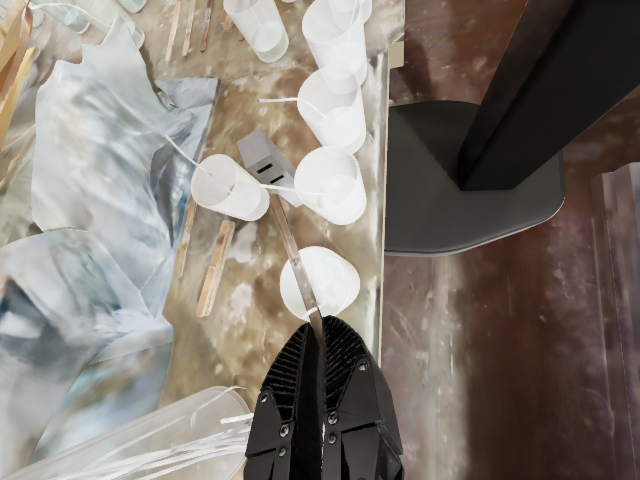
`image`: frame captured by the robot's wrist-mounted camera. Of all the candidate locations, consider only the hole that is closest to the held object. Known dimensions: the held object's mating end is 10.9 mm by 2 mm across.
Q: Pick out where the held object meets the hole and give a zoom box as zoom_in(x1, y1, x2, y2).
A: zoom_in(220, 130, 330, 240)
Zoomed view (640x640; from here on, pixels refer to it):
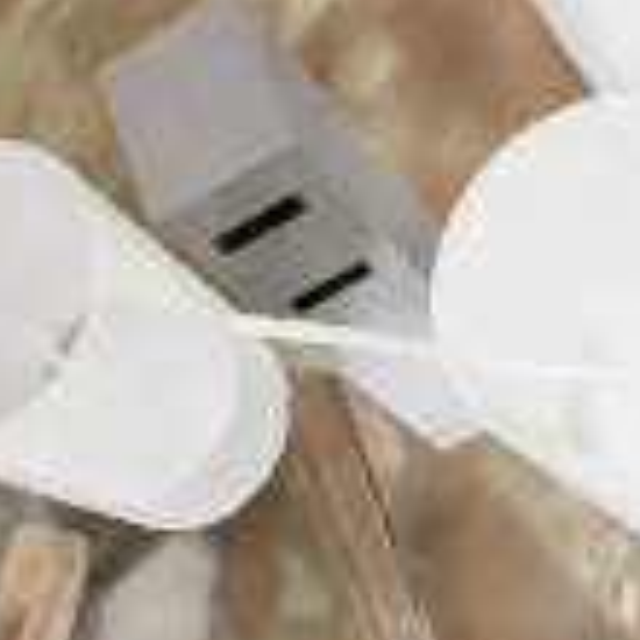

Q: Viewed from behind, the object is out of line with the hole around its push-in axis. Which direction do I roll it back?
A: Clockwise

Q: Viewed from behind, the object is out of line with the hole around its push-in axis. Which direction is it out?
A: Counterclockwise

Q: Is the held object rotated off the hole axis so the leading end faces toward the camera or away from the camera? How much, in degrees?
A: away, 1°

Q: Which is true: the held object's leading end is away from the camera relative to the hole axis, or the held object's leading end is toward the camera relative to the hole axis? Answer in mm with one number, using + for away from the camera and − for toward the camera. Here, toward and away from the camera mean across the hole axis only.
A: +2

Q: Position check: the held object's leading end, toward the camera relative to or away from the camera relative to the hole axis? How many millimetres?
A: away, 2 mm

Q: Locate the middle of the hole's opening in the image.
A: (261, 224)

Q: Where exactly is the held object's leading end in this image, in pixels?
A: (303, 373)

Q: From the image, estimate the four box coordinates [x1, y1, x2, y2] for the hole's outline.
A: [214, 194, 307, 253]

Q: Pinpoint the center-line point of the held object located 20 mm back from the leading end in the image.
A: (347, 498)

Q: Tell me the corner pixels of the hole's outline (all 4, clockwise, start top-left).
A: (214, 240), (293, 194), (307, 208), (229, 253)

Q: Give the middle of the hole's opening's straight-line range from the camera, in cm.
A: 21.3 cm

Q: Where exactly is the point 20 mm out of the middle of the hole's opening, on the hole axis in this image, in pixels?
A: (305, 342)

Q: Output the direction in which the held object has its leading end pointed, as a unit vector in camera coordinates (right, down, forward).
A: [-0.35, -0.89, 0.29]

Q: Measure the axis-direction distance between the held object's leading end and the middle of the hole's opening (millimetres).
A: 23 mm

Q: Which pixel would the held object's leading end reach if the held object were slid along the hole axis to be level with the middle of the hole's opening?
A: (252, 237)
